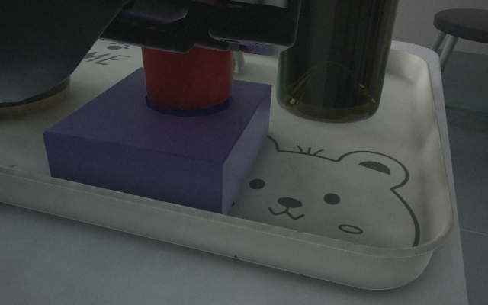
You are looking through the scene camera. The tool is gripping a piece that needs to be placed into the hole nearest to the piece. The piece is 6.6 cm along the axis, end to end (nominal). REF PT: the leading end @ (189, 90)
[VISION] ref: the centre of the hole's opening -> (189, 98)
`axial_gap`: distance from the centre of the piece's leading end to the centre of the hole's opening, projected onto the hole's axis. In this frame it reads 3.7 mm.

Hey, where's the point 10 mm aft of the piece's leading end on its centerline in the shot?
(188, 72)

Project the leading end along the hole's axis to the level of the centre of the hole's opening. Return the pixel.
(189, 97)

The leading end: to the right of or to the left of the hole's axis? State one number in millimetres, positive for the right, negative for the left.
+0.2

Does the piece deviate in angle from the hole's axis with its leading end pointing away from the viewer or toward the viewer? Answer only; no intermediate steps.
away

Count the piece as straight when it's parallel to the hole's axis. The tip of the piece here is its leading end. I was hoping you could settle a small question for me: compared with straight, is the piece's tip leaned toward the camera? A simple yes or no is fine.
No
